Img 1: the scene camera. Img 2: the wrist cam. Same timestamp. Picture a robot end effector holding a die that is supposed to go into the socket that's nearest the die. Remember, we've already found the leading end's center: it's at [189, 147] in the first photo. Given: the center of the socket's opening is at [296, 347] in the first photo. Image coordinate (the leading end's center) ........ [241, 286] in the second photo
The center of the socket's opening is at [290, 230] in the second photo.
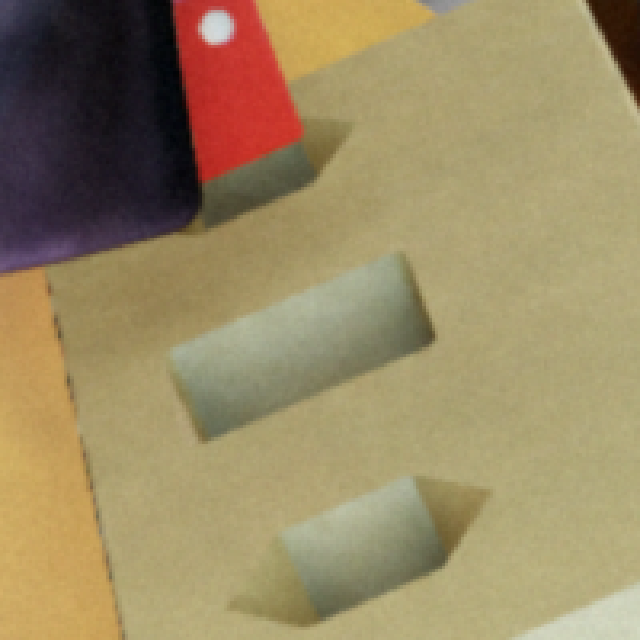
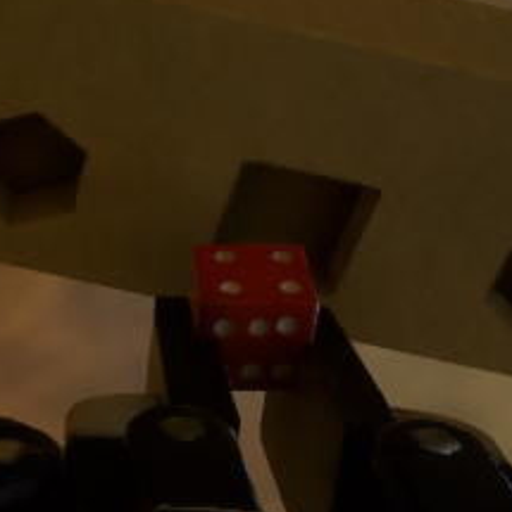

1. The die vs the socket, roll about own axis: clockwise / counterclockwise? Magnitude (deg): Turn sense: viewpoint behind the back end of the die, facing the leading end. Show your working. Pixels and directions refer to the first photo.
Across its leading end, its midline runs from [102, 186] to [275, 107]
Matched to the socket, that would run from [98, 179] to [280, 114]
So it's rolled about 12° counterclockwise
Answer: counterclockwise, 12°
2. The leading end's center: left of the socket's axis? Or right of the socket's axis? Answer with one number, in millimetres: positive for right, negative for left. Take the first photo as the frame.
-1.0
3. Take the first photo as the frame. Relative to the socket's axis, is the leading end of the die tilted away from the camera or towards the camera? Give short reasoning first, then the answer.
Leading end at [189, 147]
10 mm back along its center line: [145, 28]
If it were straight, that would be at [134, 28]
The difference has a component of 3.9 px towards the camera
At about 4.25 px/mm, that's 3.9 / 4.25 = 0.9 mm
Its back end leans asin(0.9 / 10) = 5° that way, so its leading end points away from the camera
Answer: away
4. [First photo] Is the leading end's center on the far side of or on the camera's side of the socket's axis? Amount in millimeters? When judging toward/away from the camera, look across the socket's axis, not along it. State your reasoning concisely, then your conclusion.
The first photo: leading end at [189, 147], socket at [296, 347]
The second photo: leading end at [241, 286], socket at [290, 230]
Let g be the gap along the axis, d the offset away from the first photo's camera, and s the offset to the right in the first photo
s ≈ -1.0 mm
In the first photo it looks 16.6 mm out along the axis: 0.93 g + 0.36 d = 16.6
In the second photo it looks -7.3 mm across the axis (right is positive): -0.94 d + 0.35 s = -7.3
Solving: g = 15.0 mm, d = 7.4 mm
Answer: far side, 7.4 mm
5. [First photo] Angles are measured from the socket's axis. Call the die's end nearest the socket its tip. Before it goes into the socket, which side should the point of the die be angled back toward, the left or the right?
It should be angled back toward the right.
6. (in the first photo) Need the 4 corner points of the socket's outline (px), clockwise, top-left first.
[160, 353], [403, 246], [438, 341], [185, 453]
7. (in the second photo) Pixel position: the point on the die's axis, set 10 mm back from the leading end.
[252, 328]
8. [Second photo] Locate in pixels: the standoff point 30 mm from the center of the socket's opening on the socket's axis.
[305, 361]
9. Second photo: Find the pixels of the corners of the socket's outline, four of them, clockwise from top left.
[241, 157], [384, 189], [336, 298], [202, 268]
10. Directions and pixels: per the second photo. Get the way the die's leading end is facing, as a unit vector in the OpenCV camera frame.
[0.00, -0.54, 0.84]
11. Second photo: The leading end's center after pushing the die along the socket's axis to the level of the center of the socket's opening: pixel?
[238, 226]
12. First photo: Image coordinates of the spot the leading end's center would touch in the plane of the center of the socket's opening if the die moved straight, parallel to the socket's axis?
[269, 321]
